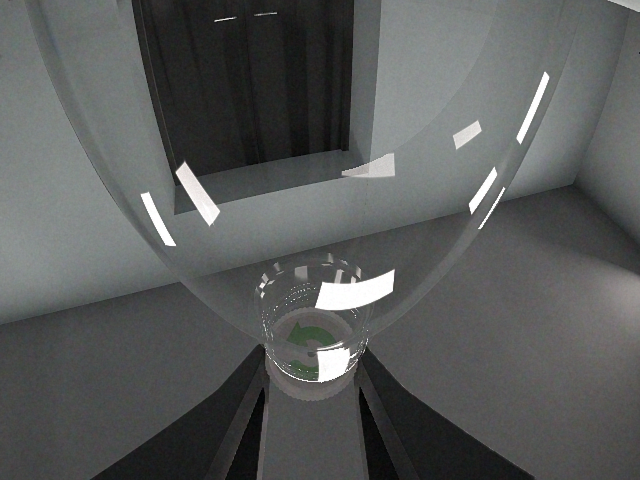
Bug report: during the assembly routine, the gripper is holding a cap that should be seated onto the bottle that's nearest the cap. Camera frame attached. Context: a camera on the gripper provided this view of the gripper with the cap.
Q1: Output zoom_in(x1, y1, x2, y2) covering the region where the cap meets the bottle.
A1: zoom_in(220, 290, 410, 480)
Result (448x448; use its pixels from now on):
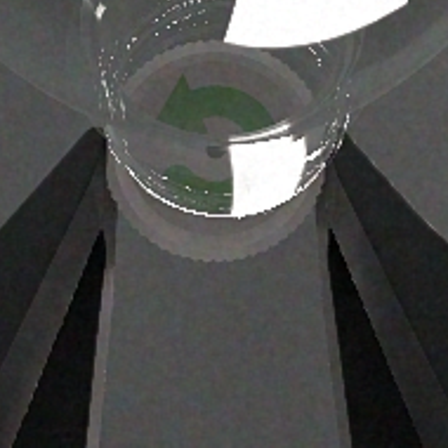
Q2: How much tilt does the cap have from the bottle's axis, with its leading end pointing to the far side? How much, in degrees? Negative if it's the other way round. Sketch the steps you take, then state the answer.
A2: Leading end at (215, 151)
10 mm back along its center line: (215, 149)
If it were straight, that would be at (216, 179)
The difference has a component of 27.3 px to the far side
At about 5.95 px/mm, that's 27.3 / 5.95 = 4.6 mm
Its tail end leans asin(4.6 / 10) = 27° that way, so its leading end points to the near side
Final answer: -27
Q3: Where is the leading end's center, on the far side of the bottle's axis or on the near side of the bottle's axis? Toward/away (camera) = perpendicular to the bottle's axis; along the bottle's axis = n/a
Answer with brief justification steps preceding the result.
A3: Leading end at (215, 151), bottle at (225, 113)
Gap along the axis ≈ 13.9 mm
Pushed straight on, it lands at (211, 102)
Its miss has a component of 11.5 px to the far side
Scale that way ≈ 7.08 px/mm
Offset = 11.5 / 7.08 = 1.6 mm
Final answer: far side
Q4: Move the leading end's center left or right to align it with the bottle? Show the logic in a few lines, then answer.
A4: Leading end at (215, 151), bottle at (225, 113)
Gap along the axis ≈ 13.9 mm
Pushed straight on, it lands at (211, 102)
Its miss has a component of 12.6 px left
Scale that way ≈ 8.2 px/mm
Offset = 12.6 / 8.2 = 1.5 mm
Final answer: right
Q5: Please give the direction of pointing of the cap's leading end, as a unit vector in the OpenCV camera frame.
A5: [0.02, -0.32, -0.95]
